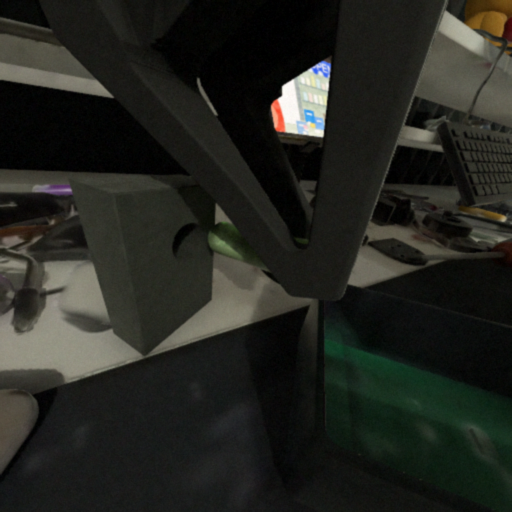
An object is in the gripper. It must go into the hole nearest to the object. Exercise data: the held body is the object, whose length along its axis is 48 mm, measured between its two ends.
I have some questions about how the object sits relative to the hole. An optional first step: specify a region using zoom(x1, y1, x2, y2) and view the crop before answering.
zoom(160, 170, 290, 300)
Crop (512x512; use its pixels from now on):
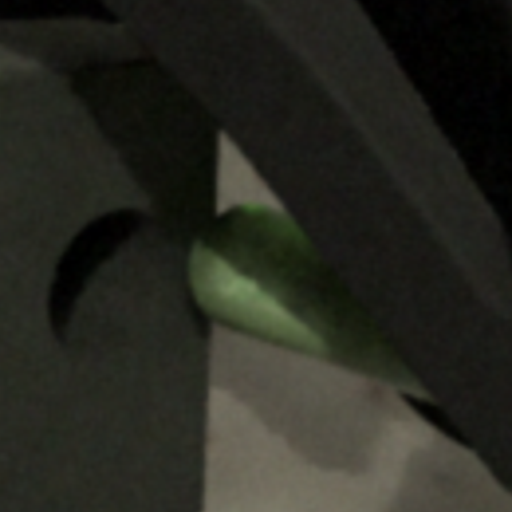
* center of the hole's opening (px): (117, 284)
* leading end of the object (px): (228, 260)
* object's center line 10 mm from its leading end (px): (291, 278)
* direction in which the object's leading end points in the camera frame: [-0.75, -0.25, 0.61]
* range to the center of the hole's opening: 8.2 cm
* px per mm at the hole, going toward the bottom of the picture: 10.0
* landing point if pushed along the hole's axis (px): (191, 247)
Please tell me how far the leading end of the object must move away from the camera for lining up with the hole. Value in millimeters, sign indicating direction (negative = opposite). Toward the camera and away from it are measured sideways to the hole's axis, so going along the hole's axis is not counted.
-9.4
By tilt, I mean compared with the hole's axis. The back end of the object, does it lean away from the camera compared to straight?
No
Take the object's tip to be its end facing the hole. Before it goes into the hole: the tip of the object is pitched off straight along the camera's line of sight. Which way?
Away from the lens
